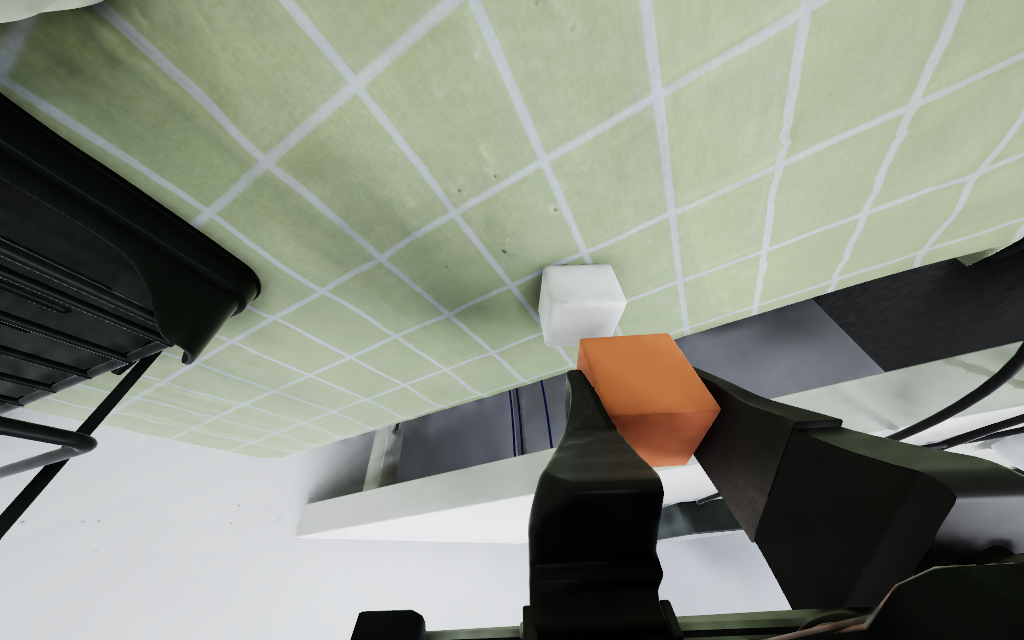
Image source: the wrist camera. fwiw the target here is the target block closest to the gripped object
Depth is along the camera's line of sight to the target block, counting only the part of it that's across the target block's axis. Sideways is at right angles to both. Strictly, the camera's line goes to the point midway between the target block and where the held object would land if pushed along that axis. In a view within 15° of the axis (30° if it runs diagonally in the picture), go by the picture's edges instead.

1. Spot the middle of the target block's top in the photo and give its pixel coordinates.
(583, 328)
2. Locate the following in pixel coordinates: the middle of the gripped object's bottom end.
(617, 365)
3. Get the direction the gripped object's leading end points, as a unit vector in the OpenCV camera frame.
[-0.03, -0.62, 0.79]
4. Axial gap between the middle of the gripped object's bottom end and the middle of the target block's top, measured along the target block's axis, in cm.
2.01 cm
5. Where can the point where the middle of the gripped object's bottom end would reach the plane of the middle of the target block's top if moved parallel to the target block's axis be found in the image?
(604, 328)
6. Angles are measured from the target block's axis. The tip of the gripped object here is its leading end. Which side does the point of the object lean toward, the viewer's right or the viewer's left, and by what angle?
The viewer's left, 2.5°
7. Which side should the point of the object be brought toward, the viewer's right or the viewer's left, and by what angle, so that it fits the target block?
The viewer's right, 2.5°
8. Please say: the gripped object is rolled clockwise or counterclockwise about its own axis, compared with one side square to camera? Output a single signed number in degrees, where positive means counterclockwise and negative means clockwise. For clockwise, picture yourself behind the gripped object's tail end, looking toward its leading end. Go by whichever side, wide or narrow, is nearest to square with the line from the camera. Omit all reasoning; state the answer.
-23.7
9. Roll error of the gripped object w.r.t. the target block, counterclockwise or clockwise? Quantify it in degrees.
counterclockwise, 3.7 deg
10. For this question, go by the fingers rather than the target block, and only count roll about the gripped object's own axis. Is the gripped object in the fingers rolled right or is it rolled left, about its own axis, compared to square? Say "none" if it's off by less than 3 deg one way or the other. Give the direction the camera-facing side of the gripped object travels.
none
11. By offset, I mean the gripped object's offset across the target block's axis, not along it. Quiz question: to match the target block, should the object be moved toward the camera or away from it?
Toward it
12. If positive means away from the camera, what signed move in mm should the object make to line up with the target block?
-5.0 mm
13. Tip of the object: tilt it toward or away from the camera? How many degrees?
Toward, 12.0°
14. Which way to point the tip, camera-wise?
Toward the camera.
